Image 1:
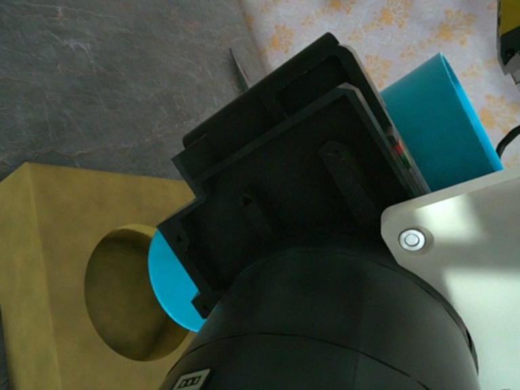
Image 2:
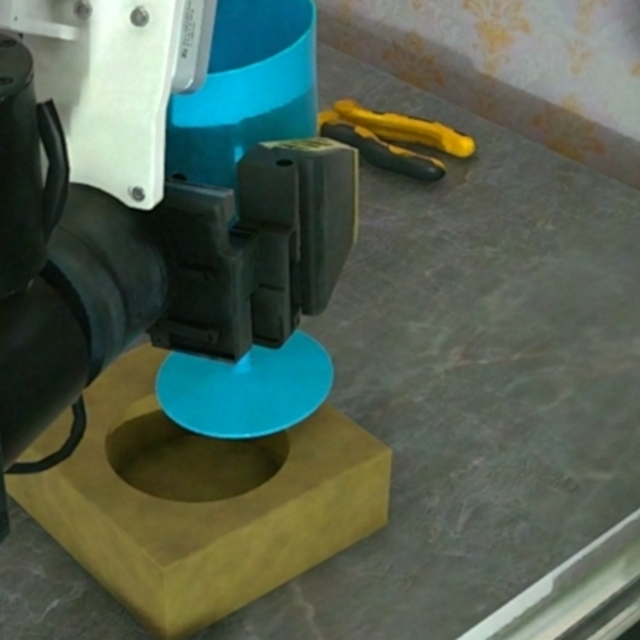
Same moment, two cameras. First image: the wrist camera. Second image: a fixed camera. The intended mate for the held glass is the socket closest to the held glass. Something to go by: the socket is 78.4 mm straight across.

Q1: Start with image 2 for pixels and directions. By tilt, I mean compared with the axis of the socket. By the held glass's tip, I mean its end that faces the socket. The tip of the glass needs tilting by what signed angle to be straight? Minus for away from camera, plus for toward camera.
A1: +2.8°
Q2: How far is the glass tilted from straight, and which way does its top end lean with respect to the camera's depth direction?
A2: 2.8 degrees, top end toward the camera
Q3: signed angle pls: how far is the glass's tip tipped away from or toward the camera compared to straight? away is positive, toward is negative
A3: +2.8°
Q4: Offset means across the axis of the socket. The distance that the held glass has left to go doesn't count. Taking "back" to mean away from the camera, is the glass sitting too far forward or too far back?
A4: too far back
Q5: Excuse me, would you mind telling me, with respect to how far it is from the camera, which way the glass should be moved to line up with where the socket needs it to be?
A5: Nearer the camera
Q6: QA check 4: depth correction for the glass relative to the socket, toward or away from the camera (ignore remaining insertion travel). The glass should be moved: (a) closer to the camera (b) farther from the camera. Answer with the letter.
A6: a
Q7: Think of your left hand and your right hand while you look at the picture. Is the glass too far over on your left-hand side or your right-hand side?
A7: It's too far over on the right-hand side.
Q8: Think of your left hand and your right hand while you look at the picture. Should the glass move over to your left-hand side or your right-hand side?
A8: It should move over to the left-hand side.
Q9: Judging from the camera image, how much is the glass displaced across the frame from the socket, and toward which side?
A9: 20.2 mm toward the right
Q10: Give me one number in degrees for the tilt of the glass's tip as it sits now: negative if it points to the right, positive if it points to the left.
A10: -5.0°
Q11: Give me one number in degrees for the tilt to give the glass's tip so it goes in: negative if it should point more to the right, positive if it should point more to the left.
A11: +5.0°
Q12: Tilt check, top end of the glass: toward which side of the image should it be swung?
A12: Right
